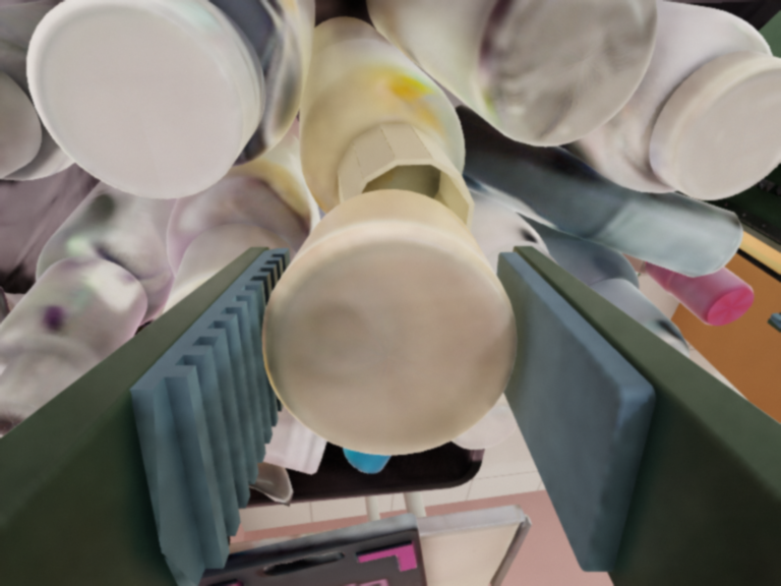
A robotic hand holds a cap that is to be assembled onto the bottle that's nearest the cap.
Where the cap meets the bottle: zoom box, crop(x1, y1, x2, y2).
crop(130, 90, 520, 480)
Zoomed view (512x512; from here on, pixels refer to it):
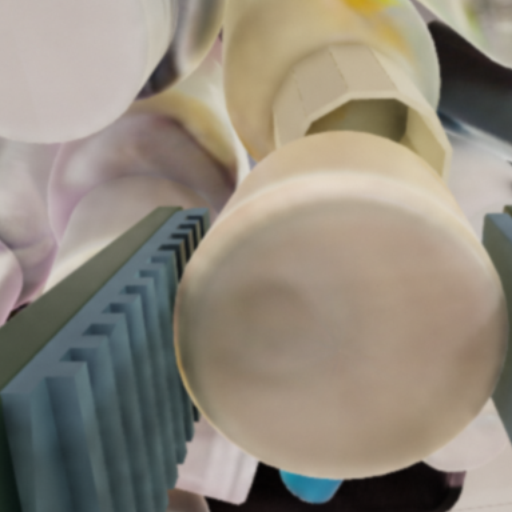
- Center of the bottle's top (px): x=368, y=174
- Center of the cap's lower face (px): x=343, y=252
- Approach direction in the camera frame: [-0.16, -0.59, 0.79]
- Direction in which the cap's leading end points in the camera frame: [-0.01, -0.36, 0.93]
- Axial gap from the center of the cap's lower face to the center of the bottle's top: 22.4 mm
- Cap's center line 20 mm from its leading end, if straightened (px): x=366, y=335
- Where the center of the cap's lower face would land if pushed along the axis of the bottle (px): x=324, y=187

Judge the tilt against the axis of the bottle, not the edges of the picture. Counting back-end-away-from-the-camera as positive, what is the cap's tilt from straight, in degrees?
-17 degrees

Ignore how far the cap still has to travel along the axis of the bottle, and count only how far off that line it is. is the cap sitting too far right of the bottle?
no

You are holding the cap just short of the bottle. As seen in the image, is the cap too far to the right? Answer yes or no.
No

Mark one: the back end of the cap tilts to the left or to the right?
left

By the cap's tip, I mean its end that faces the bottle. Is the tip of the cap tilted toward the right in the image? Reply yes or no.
yes
